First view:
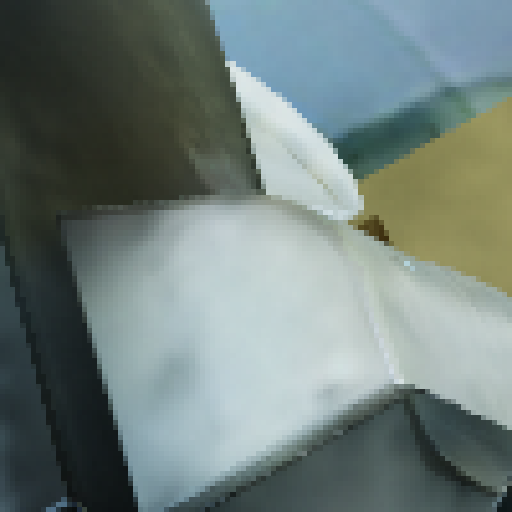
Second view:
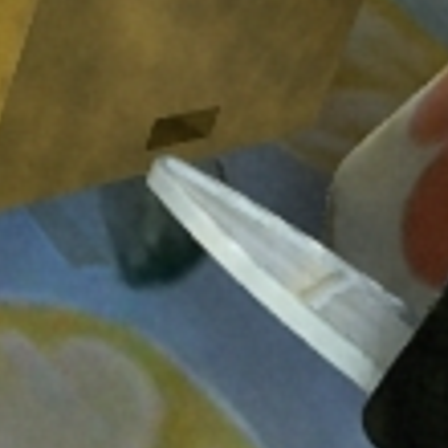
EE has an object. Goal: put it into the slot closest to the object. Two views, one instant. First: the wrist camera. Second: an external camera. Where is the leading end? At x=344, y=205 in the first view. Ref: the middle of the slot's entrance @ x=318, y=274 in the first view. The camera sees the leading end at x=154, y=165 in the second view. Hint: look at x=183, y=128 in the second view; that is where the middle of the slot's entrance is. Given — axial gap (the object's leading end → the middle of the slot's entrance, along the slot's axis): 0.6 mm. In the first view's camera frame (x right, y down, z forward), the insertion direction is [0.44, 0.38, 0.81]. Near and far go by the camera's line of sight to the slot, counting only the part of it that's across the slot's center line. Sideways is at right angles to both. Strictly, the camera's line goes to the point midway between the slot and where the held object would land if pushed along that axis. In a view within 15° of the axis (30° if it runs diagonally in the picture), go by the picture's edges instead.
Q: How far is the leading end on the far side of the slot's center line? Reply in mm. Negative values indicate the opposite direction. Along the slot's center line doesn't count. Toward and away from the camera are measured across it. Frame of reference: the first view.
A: -0.2
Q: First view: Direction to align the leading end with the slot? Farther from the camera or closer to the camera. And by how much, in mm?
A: 0.2 mm farther
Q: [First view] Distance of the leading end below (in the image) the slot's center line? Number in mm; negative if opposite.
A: -5.1
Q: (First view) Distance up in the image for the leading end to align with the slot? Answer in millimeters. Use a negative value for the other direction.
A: -5.1
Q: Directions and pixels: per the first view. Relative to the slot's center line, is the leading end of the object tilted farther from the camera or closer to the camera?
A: Closer
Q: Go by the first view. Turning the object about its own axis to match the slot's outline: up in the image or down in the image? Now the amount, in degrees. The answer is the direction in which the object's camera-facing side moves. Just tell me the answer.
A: 1° down
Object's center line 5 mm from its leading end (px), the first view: x=304, y=187
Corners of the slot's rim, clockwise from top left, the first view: x=242, y=286, x=378, y=213, x=397, y=260, x=259, y=333
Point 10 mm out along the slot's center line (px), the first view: x=246, y=247
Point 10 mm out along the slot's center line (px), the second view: x=256, y=178
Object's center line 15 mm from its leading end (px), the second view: x=267, y=253
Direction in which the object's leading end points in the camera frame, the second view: [-0.74, -0.47, 0.48]
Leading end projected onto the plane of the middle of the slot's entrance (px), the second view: x=150, y=162
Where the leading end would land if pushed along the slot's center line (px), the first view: x=348, y=207
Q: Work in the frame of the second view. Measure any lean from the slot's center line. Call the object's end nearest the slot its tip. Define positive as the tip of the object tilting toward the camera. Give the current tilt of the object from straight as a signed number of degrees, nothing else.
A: 5
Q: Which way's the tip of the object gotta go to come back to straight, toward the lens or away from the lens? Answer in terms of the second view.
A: Away
